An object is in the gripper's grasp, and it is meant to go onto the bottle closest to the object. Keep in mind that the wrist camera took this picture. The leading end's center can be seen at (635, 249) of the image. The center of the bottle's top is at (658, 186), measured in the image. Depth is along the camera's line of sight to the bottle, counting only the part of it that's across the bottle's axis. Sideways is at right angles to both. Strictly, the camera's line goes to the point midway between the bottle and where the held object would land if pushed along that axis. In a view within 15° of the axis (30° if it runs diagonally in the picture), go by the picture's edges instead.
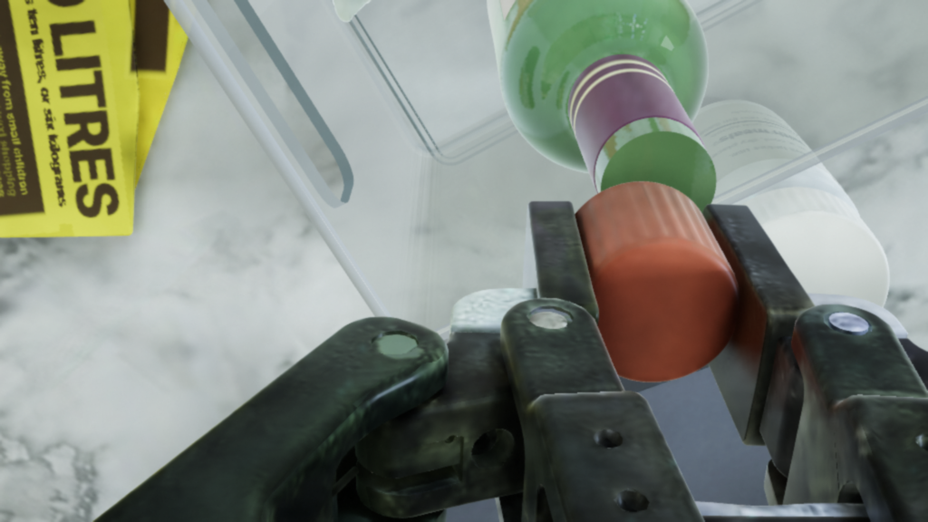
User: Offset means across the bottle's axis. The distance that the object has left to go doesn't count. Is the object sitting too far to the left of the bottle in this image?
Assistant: Yes
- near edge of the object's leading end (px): (607, 187)
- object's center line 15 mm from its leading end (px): (651, 293)
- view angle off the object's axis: 27°
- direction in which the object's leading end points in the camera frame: [-0.01, -0.44, 0.90]
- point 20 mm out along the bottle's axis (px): (680, 233)
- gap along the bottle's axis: 20.4 mm
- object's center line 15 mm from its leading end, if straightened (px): (650, 293)
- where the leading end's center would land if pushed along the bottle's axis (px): (617, 201)
